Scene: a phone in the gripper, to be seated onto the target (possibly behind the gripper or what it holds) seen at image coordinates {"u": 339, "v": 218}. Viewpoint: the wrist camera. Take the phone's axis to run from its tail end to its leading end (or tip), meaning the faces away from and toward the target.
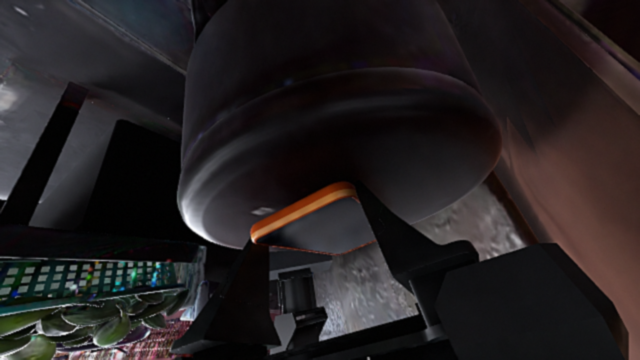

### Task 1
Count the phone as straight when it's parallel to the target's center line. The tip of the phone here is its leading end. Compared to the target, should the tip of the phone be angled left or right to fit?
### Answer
Right.
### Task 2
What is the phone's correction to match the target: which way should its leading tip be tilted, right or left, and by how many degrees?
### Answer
Right, 7 degrees
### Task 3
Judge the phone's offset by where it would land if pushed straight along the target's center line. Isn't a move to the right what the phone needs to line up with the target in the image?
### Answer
Yes
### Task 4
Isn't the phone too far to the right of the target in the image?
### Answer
No
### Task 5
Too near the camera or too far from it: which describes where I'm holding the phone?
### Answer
Too near the camera.
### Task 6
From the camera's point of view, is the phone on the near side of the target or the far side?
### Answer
The near side.
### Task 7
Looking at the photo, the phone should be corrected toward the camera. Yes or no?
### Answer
No
